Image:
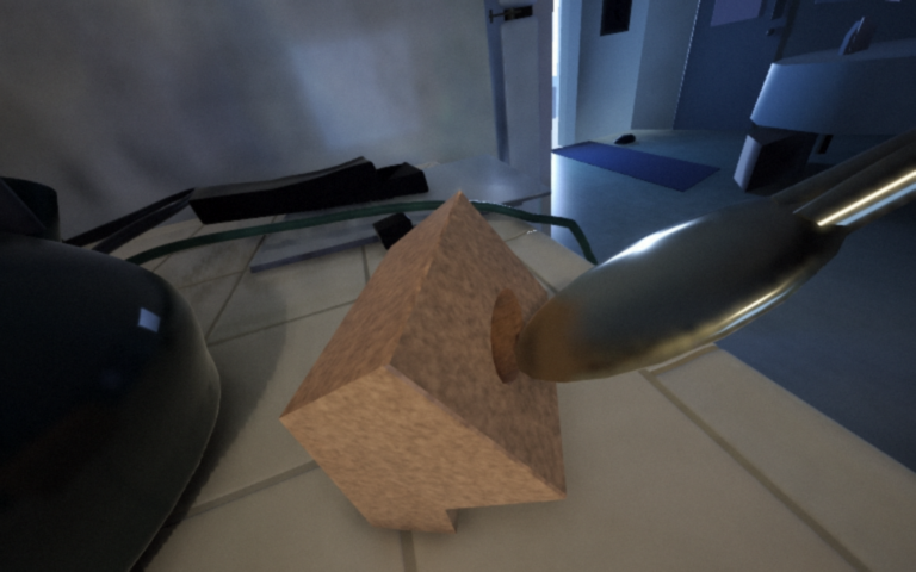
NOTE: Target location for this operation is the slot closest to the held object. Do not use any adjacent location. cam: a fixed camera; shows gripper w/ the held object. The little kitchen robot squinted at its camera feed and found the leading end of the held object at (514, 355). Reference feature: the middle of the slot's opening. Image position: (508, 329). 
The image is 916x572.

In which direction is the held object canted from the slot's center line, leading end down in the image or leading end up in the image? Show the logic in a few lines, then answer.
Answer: Leading end at (514, 355)
50 mm back along its center line: (753, 236)
If it were straight, that would be at (764, 258)
The difference has a component of 25.7 px up in the image
At about 6.49 px/mm, that's 25.7 / 6.49 = 4.0 mm
Its tail end leans asin(4.0 / 50) = 5° that way, so its leading end points down in the image
So: down
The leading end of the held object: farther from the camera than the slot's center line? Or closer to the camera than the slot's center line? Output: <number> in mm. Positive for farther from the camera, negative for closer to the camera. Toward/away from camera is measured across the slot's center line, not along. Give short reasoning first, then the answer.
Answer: Leading end at (514, 355), slot at (508, 329)
Gap along the axis ≈ 0.1 mm
Pushed straight in, it lands at (513, 355)
Its miss has a component of 5.8 px closer to the camera
Scale that way ≈ 1.77 px/mm
Offset = 5.8 / 1.77 = 3.3 mm
So: -3.3
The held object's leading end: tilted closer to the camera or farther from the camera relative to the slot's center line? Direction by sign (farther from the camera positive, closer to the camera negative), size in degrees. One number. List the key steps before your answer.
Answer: If it were straight, the held object would be seen about 62° from end-on
It's seen about 59° from end-on
Its tail end leans 62 - 59 = 3° closer to the camera, so its leading end points farther from the camera
So: 3
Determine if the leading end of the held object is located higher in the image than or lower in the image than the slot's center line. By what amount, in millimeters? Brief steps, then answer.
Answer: Leading end at (514, 355), slot at (508, 329)
Gap along the axis ≈ 0.1 mm
Pushed straight in, it lands at (513, 355)
Its miss has a component of 26.2 px down in the image
Scale that way ≈ 3.98 px/mm
Offset = 26.2 / 3.98 = 6.6 mm
So: lower, 6.6 mm
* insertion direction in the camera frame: [-0.73, 0.44, 0.52]
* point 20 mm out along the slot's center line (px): (579, 297)
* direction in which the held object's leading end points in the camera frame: [-0.66, 0.51, 0.55]
